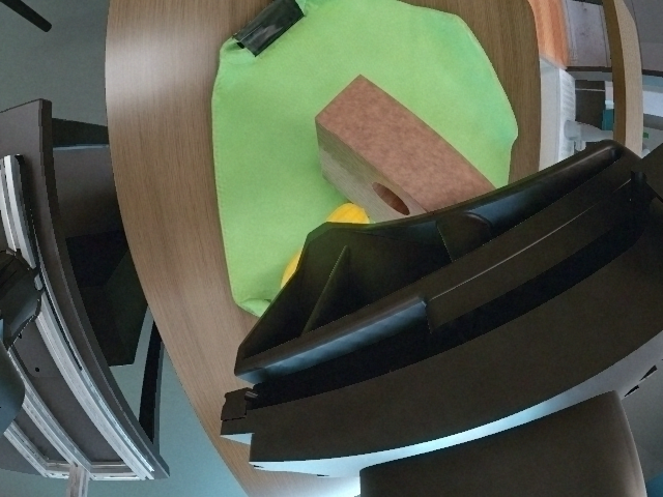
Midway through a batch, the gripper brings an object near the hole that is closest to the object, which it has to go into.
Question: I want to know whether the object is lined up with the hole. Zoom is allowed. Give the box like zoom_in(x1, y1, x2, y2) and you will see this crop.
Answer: zoom_in(330, 150, 440, 260)
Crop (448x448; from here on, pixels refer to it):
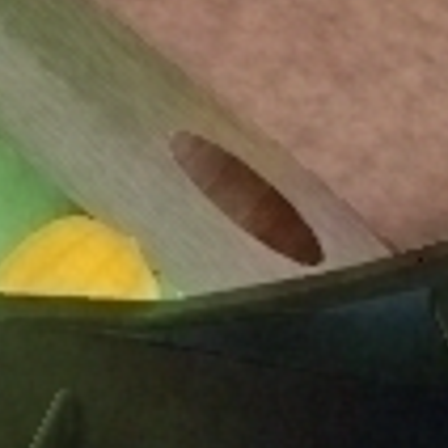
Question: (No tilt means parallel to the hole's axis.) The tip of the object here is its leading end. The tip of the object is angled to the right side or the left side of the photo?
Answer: It is angled to the right side.
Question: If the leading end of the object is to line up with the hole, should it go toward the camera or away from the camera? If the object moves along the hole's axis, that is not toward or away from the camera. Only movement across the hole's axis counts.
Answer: toward
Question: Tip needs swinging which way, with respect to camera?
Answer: Away from the camera.
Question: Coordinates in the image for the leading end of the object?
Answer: (133, 237)
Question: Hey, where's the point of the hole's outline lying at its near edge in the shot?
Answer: (266, 179)
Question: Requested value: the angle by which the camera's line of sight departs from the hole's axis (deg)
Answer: 75°
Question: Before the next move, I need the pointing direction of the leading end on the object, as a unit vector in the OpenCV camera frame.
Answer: [0.69, -0.72, -0.06]
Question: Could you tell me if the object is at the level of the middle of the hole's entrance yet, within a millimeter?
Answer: no
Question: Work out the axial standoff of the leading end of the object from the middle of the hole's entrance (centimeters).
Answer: 0.90 cm
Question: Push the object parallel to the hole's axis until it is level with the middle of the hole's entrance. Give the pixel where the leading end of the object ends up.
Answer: (182, 180)
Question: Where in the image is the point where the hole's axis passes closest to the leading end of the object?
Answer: (192, 261)
